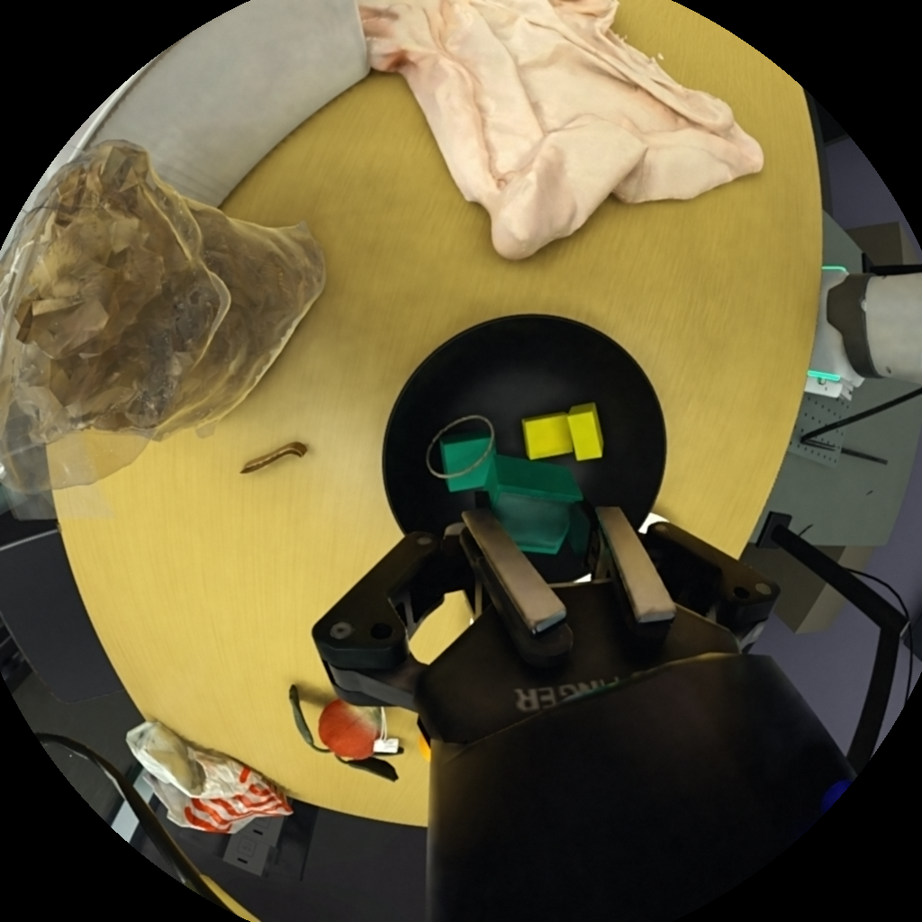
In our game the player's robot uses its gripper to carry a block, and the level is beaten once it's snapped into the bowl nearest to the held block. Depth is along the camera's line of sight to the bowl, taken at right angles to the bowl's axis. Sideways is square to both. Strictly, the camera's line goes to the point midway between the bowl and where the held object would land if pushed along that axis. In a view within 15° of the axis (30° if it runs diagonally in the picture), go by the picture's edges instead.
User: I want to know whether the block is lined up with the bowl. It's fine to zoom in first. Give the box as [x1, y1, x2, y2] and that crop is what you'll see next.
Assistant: [280, 190, 830, 740]
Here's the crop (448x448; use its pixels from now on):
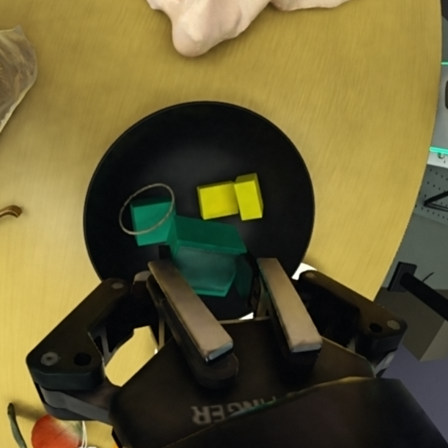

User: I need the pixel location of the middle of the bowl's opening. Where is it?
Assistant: (208, 229)

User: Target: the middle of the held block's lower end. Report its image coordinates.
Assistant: (197, 243)

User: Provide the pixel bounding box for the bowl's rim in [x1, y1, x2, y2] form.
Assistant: [86, 104, 312, 326]

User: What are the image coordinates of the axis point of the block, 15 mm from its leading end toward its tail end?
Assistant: (200, 258)

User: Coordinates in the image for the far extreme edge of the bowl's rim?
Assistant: (252, 311)

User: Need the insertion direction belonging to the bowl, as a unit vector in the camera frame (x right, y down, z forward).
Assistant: [-0.01, -0.29, 0.96]

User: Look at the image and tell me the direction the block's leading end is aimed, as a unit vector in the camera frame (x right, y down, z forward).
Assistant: [0.00, -0.52, 0.86]

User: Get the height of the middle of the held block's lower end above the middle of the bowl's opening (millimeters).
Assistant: 13

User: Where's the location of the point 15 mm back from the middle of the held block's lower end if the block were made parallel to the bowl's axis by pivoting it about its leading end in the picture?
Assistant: (201, 253)

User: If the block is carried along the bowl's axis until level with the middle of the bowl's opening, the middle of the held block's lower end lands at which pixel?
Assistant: (193, 236)

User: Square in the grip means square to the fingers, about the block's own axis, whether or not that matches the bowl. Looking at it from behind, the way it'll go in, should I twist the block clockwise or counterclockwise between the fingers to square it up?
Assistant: counterclockwise

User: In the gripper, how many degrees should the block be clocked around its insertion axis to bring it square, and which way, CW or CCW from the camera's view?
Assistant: 13° CCW

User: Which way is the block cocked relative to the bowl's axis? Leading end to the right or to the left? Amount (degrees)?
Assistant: 8 degrees right

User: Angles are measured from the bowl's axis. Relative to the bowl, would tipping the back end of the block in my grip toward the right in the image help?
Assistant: Yes

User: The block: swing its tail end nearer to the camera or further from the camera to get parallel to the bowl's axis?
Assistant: Nearer

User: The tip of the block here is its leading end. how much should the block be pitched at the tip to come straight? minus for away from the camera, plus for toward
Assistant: -12°

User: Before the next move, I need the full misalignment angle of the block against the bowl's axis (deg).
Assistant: 14
